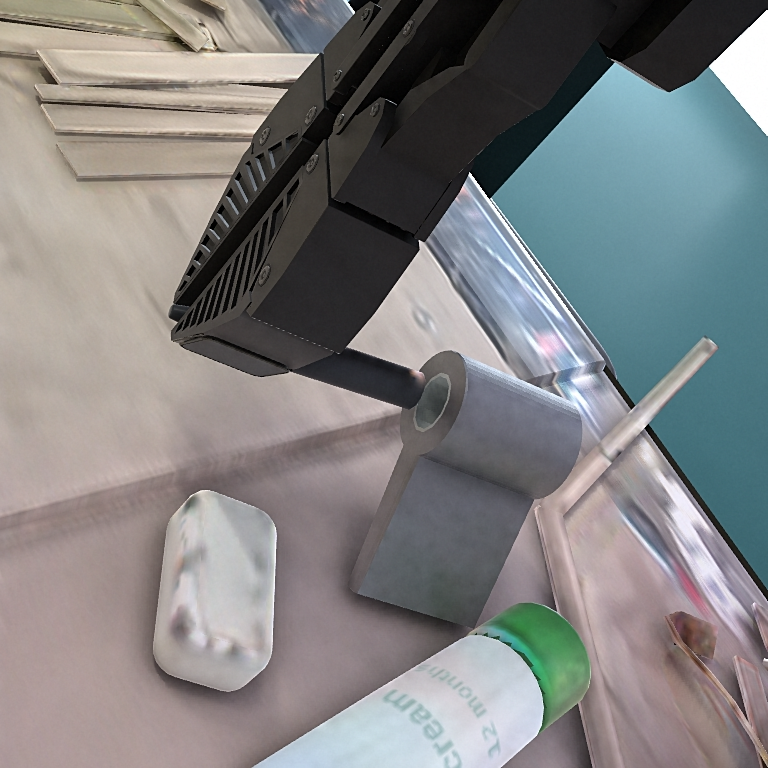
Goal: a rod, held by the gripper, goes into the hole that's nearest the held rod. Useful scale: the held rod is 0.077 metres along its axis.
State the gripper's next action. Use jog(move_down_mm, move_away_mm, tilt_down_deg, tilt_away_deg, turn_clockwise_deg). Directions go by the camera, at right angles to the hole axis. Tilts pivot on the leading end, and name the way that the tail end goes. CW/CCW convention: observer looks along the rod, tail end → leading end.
jog(1.3, -5.8, -4, -4, 0)
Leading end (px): x=418, y=392
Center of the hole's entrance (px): x=431, y=402
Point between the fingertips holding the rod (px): x=219, y=333
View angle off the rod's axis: 65°
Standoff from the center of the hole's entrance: 2.2 mm
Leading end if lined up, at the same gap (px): x=425, y=399
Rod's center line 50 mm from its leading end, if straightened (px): x=269, y=331
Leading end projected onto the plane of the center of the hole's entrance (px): x=424, y=394
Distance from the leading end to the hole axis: 6.0 mm
